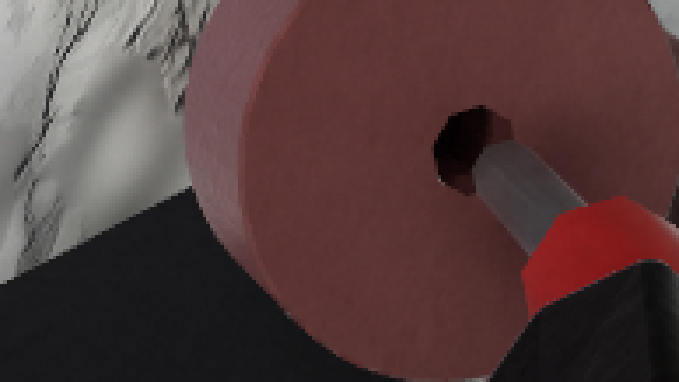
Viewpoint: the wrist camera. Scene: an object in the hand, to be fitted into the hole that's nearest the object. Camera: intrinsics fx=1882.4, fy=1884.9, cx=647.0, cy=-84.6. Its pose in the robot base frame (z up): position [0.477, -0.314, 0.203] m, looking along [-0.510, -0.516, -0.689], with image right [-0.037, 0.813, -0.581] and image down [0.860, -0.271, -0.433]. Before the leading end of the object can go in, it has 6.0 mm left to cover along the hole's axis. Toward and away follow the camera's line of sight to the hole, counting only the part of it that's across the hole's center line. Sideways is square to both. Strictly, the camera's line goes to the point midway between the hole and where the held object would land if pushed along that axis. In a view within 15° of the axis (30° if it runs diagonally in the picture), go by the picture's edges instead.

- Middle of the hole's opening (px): (475, 150)
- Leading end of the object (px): (492, 158)
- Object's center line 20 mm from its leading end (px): (549, 219)
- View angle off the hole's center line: 25 degrees
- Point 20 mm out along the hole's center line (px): (546, 191)
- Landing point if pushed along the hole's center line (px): (472, 146)
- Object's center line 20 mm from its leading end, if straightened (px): (568, 201)

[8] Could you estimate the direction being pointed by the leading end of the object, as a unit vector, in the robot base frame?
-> [-0.61, -0.71, -0.34]

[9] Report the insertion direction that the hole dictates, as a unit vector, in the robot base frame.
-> [-0.52, -0.80, -0.31]

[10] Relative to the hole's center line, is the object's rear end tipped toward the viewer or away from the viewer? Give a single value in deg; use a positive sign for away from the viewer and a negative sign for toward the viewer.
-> -2

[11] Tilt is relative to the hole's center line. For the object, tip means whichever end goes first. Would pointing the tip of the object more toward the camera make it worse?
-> No

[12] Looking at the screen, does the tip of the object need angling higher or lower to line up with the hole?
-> Lower

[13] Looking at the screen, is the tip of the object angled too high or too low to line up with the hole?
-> Too high

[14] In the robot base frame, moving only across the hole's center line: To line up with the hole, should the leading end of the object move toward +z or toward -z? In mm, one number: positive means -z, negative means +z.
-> 0
